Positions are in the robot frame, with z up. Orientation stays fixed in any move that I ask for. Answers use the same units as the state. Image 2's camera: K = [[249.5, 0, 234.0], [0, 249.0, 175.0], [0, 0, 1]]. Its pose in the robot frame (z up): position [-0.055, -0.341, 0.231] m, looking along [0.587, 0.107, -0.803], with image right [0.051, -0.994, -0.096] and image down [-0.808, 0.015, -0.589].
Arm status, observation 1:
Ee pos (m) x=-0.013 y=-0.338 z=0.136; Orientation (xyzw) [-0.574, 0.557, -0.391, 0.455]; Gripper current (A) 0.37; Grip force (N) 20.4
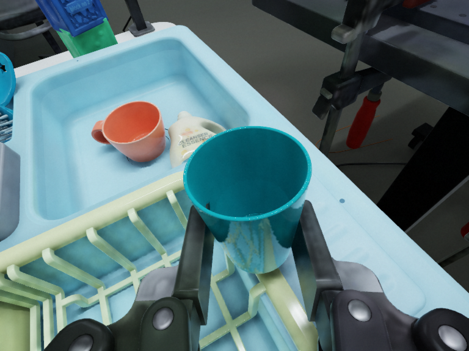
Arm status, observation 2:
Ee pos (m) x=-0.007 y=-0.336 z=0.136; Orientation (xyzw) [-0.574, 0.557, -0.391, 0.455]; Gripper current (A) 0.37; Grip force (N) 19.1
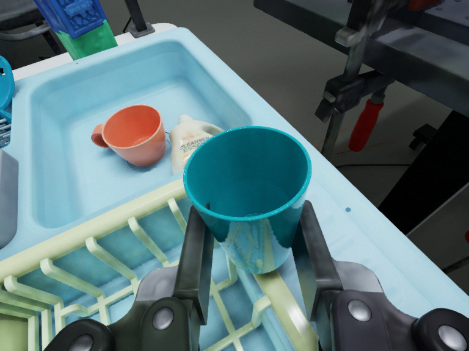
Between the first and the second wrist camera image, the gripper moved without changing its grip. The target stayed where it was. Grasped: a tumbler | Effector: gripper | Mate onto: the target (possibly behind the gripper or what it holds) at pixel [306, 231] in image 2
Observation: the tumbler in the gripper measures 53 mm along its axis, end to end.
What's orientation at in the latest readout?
[-0.574, 0.557, -0.391, 0.455]
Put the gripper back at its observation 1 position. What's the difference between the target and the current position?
x=-0.006 y=-0.002 z=0.000
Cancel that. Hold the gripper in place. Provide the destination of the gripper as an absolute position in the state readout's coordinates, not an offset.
x=-0.007 y=-0.336 z=0.136
